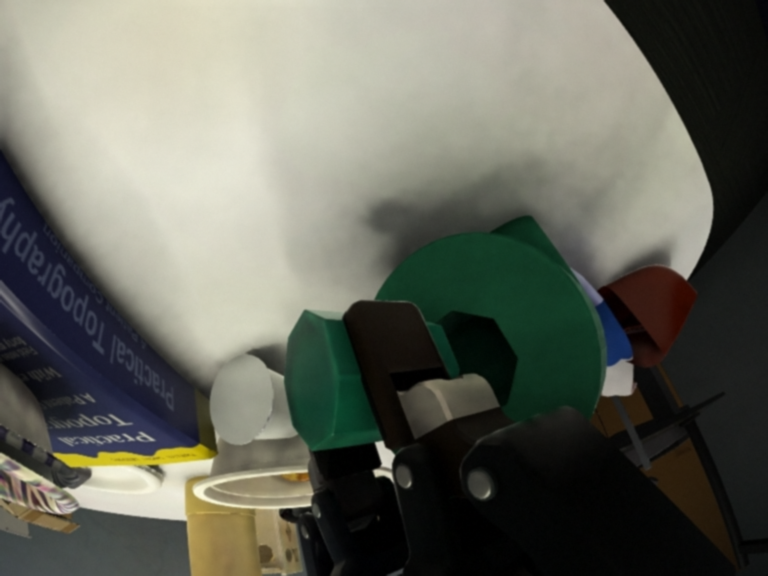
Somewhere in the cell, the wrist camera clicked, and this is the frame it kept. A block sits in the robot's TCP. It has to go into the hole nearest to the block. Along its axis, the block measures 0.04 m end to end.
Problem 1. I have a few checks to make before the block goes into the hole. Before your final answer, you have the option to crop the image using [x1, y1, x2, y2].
[220, 240, 530, 550]
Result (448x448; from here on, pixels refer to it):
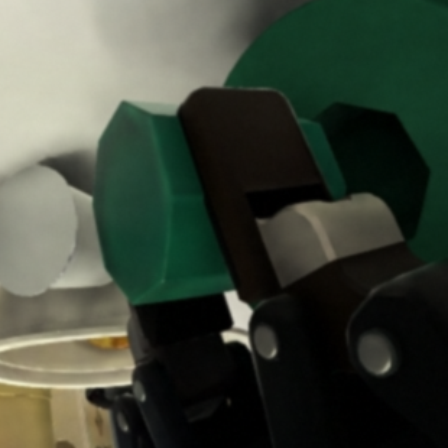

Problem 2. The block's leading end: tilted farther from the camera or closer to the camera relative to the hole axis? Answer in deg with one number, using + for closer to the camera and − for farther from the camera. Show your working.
If it were straight, the block would be seen about 33° from end-on
It's seen about 51° from end-on
Its tail end leans 51 - 33 = 18° farther from the camera, so its leading end points closer to the camera
Final answer: 18

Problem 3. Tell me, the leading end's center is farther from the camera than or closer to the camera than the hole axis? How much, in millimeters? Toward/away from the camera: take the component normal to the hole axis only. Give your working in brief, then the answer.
Leading end at [285, 194], hole at [349, 184]
Gap along the axis ≈ 13.1 mm
Pushed straight in, it lands at [313, 189]
Its miss has a component of 36.3 px farther from the camera
Scale that way ≈ 3.58 px/mm
Offset = 36.3 / 3.58 = 10.1 mm
Final answer: farther, 10.1 mm

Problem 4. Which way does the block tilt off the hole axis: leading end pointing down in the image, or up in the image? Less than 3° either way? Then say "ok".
down
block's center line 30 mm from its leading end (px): [167, 199]
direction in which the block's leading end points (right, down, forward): [0.83, 0.10, 0.55]
